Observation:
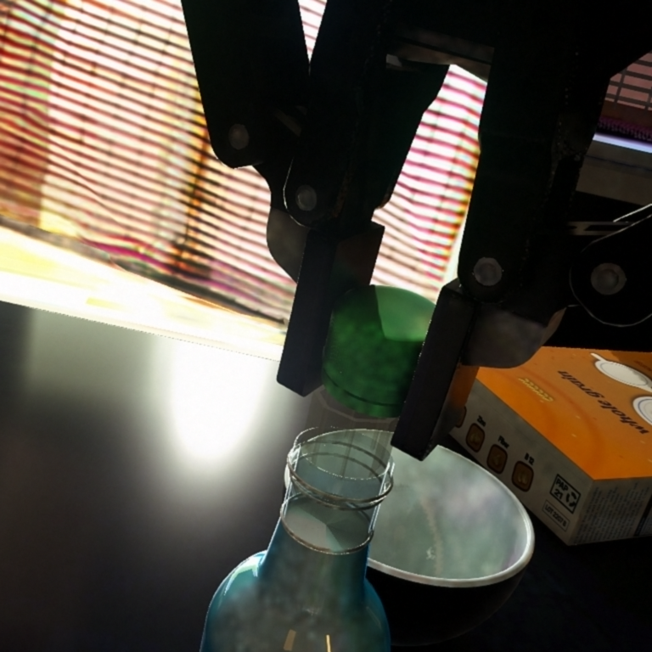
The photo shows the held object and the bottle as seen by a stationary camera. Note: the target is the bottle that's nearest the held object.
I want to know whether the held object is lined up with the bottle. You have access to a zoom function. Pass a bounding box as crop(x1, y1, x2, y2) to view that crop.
crop(250, 250, 470, 470)
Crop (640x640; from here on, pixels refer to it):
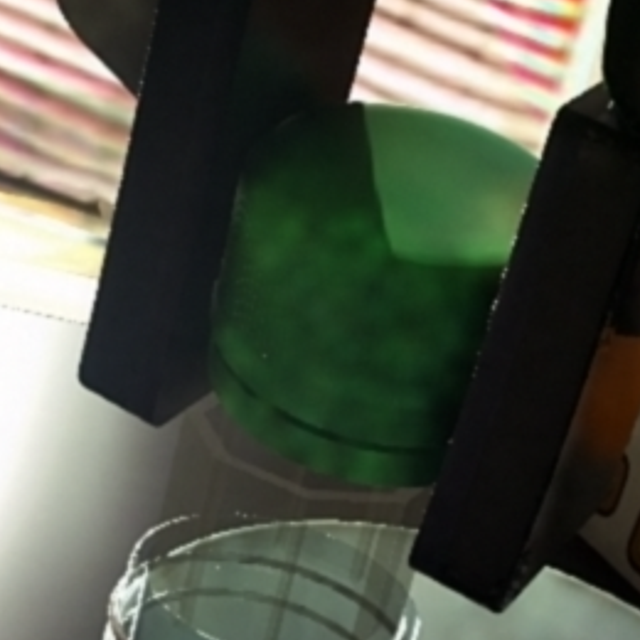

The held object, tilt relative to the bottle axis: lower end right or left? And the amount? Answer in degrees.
Right, 1 deg

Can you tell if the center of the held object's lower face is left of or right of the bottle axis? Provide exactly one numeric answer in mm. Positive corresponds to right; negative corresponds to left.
+2.8

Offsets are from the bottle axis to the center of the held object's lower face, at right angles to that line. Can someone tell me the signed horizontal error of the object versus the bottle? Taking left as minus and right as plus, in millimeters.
+2.8 mm

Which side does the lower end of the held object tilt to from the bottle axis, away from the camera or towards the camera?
Away

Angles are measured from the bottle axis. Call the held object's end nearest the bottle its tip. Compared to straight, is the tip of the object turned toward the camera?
No

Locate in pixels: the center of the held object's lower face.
x=365, y=383

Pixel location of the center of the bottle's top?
x=314, y=439

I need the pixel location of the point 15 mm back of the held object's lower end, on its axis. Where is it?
x=405, y=221

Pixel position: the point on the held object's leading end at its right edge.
x=523, y=423

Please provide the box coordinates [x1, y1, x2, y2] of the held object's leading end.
[206, 290, 522, 489]

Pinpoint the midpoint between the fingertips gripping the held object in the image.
x=335, y=450

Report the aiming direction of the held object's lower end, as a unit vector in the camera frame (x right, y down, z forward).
[-0.16, 0.84, 0.53]

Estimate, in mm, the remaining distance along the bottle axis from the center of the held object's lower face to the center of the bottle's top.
5.6 mm

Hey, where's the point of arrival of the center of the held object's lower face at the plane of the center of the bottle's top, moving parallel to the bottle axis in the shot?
x=348, y=447

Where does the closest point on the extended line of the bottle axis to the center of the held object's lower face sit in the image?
x=330, y=375
